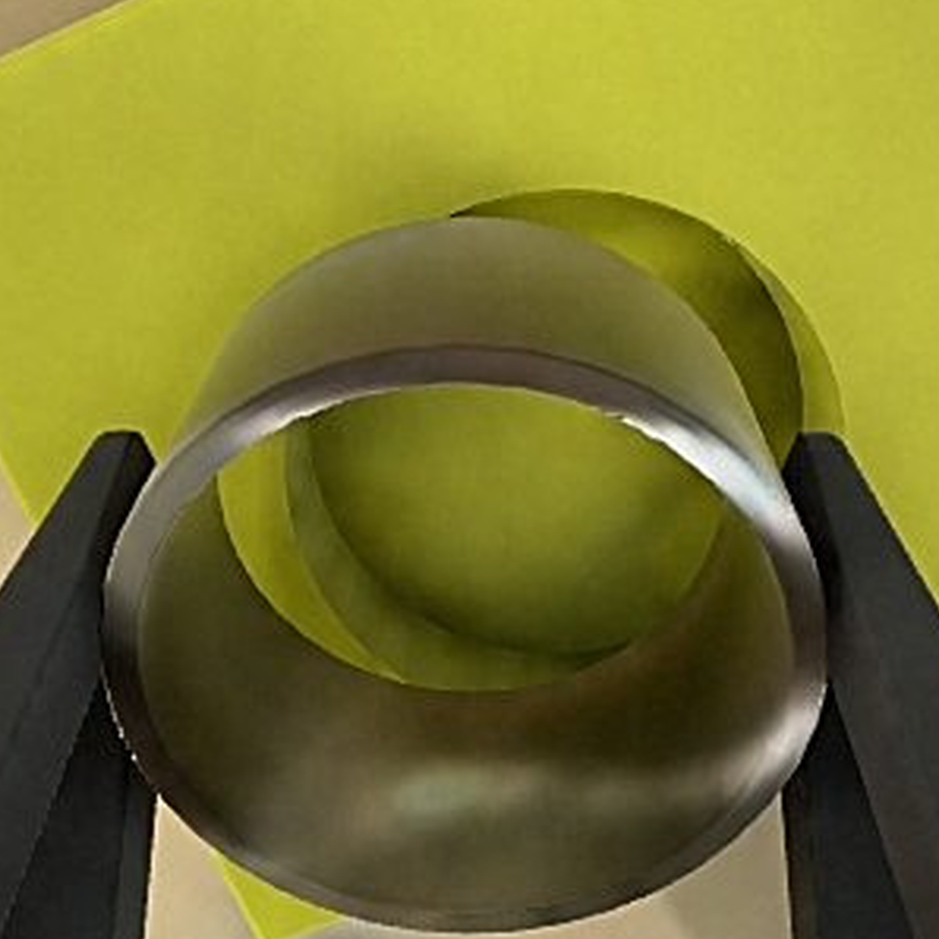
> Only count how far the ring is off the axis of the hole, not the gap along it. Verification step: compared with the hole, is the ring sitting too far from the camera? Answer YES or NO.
NO

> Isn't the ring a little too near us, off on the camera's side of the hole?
Yes

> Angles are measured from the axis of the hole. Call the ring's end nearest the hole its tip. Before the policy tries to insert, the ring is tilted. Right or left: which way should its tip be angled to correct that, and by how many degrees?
Left, 2 degrees

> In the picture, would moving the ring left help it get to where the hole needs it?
No

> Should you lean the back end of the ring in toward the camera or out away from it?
toward

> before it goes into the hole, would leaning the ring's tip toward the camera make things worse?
yes

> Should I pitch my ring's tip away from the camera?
Yes.
